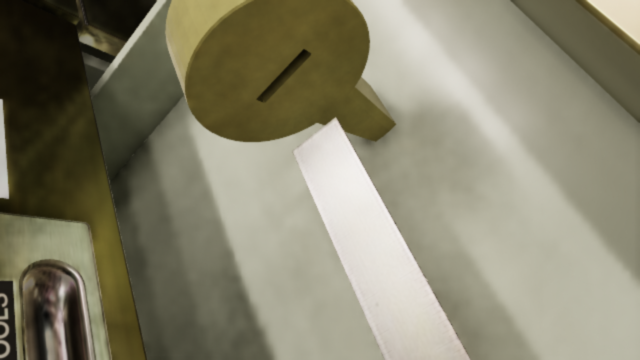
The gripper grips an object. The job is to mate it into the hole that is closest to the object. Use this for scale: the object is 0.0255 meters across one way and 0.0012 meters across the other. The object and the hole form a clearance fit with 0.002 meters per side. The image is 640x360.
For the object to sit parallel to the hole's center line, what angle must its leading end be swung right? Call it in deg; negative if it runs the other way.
-1

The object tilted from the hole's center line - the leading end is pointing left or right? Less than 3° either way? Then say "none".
none

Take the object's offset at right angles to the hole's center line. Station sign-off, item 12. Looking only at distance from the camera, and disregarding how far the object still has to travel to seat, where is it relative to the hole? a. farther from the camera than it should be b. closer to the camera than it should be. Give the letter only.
a

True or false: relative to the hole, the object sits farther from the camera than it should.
True

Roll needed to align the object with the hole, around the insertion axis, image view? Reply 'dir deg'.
ccw 8

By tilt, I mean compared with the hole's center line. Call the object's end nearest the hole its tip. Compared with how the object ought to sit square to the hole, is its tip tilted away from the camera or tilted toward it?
Away from the camera
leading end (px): (314, 134)
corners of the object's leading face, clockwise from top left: (291, 150), (335, 116), (337, 117), (293, 151)
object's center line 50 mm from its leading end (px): (359, 225)
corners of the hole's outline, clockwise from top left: (303, 48), (312, 54), (264, 103), (255, 99)
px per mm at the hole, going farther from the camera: 1.7
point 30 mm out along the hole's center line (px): (311, 129)
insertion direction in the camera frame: [-0.39, -0.78, 0.49]

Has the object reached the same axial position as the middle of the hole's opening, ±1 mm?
no
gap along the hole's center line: 14 mm
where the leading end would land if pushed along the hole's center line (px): (302, 112)
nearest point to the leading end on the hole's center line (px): (295, 100)
